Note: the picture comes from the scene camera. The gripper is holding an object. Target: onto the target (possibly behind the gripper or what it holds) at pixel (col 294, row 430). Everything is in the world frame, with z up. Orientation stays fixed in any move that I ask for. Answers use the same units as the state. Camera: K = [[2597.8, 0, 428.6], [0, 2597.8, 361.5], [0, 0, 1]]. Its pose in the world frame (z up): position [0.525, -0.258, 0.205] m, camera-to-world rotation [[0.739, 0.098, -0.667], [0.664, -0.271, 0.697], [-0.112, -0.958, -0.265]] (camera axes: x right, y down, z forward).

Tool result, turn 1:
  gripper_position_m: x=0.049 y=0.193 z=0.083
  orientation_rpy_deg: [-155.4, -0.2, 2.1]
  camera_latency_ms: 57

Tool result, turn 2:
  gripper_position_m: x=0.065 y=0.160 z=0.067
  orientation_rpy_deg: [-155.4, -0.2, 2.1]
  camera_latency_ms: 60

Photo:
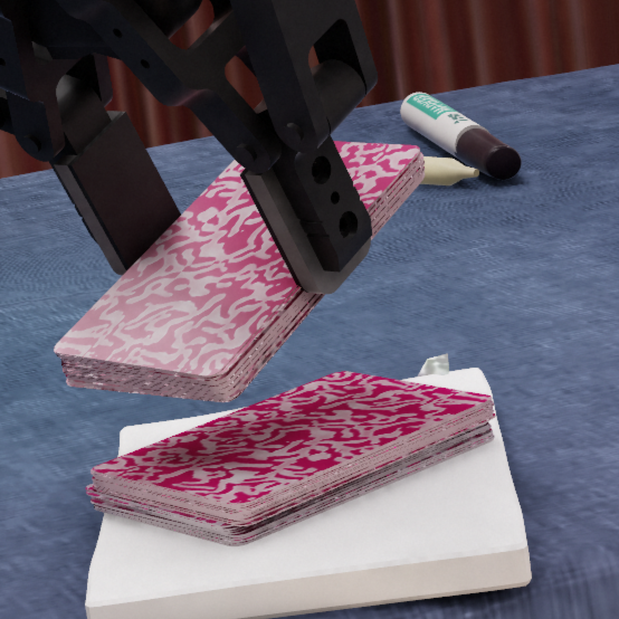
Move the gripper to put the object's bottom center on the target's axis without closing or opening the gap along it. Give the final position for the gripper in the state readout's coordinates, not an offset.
x=0.074 y=0.160 z=0.067

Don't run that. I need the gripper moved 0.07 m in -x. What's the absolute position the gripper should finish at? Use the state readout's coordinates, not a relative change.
x=-0.005 y=0.160 z=0.067

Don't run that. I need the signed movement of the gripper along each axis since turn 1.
x=0.016 y=-0.033 z=-0.016
